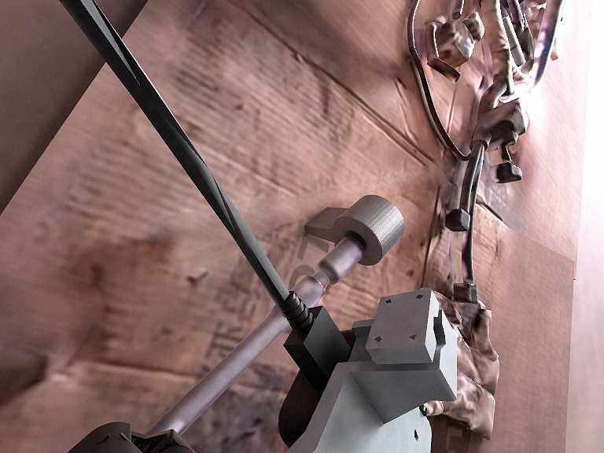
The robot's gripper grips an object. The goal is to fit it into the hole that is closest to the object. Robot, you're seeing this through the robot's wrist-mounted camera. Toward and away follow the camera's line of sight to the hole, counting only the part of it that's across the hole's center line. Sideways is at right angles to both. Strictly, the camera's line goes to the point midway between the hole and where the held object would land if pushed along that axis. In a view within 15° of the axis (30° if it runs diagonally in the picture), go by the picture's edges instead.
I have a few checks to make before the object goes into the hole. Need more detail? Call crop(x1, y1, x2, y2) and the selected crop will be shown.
crop(280, 210, 380, 310)
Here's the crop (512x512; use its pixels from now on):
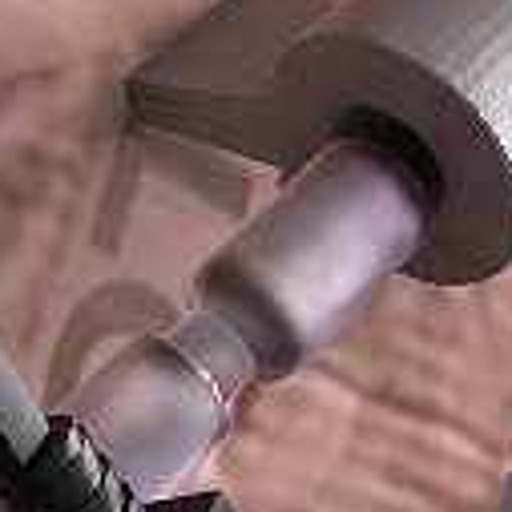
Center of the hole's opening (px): (385, 164)
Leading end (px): (381, 188)
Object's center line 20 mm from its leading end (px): (283, 282)
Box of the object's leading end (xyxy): [328, 133, 436, 241]
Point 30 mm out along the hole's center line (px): (245, 300)
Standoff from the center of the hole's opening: 3.5 mm
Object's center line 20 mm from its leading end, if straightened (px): (288, 278)
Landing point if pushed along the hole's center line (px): (396, 173)
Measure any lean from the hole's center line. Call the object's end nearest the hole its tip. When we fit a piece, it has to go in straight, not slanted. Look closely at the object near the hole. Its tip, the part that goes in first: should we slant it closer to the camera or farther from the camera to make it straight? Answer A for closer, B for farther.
B
